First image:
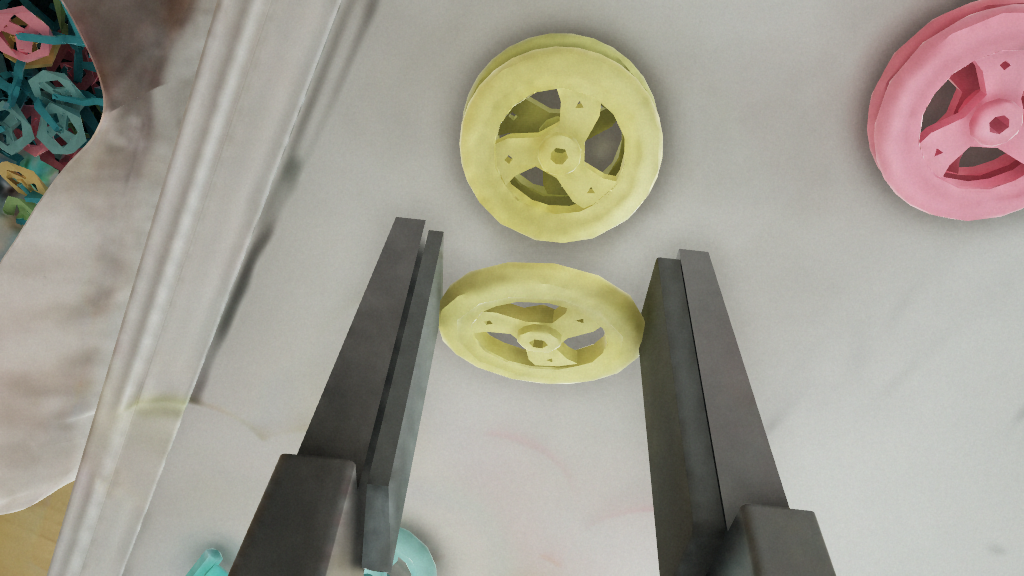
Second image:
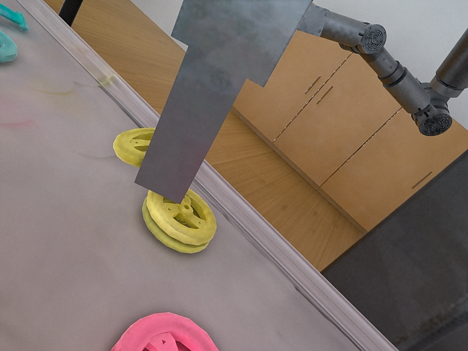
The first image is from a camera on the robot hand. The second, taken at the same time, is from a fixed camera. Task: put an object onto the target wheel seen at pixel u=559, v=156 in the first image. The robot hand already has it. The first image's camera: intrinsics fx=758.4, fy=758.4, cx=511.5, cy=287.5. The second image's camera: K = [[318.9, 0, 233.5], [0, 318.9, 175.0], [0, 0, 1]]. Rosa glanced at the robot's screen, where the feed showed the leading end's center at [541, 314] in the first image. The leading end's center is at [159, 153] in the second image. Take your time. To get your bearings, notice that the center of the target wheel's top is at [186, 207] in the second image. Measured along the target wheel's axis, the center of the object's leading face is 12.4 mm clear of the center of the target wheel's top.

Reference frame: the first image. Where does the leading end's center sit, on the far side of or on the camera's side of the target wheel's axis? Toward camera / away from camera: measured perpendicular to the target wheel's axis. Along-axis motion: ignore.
far side

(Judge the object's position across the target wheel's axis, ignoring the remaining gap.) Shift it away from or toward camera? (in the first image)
Toward

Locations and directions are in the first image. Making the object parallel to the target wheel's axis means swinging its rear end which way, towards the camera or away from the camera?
towards
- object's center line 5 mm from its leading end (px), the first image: [538, 343]
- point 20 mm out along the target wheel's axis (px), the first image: [552, 212]
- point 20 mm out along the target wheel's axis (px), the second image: [216, 170]
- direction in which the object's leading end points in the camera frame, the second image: [-0.18, 0.88, 0.45]
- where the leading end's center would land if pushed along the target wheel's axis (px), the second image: [141, 178]
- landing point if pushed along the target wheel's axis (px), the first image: [546, 273]

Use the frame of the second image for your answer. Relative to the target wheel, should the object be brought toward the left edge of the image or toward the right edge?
It should be brought toward the right edge.
